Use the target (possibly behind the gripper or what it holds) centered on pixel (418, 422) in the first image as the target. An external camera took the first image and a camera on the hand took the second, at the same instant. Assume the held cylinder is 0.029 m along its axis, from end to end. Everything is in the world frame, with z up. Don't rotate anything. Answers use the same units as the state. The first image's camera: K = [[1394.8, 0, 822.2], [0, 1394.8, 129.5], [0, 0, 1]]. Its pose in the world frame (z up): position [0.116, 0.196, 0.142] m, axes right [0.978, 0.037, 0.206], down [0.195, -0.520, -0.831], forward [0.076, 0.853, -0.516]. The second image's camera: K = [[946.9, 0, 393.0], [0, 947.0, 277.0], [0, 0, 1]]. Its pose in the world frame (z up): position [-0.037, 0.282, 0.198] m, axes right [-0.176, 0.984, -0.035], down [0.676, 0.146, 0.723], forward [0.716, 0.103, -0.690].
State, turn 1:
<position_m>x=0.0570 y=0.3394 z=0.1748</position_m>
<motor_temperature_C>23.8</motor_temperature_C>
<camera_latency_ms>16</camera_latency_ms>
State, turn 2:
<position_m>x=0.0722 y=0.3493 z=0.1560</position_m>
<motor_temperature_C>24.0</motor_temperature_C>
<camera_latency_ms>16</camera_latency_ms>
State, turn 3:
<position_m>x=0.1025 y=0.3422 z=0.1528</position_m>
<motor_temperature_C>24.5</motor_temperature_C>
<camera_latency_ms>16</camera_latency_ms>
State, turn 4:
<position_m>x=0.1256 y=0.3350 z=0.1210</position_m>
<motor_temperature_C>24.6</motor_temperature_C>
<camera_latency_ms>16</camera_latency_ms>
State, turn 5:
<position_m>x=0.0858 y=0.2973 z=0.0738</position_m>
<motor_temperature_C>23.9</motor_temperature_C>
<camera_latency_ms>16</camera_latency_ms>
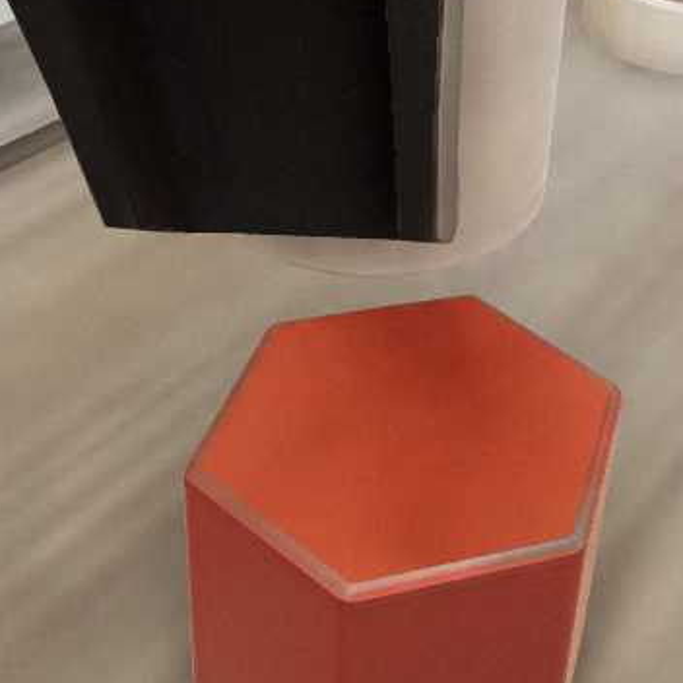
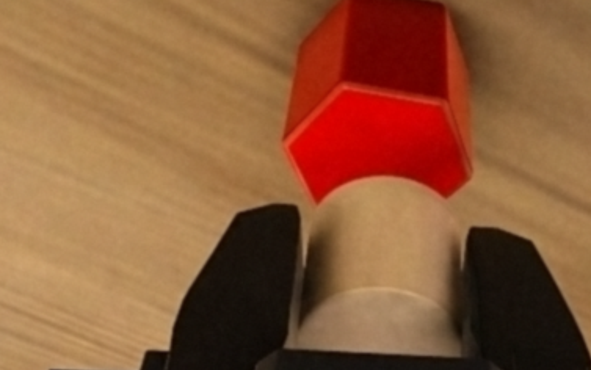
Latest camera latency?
16 ms
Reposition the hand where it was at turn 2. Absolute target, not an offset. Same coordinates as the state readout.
x=0.0722 y=0.3493 z=0.1560
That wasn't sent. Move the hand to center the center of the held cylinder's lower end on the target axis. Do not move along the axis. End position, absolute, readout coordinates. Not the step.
x=0.0912 y=0.2957 z=0.0738
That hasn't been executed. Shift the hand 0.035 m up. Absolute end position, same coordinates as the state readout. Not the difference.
x=0.0858 y=0.2973 z=0.1088
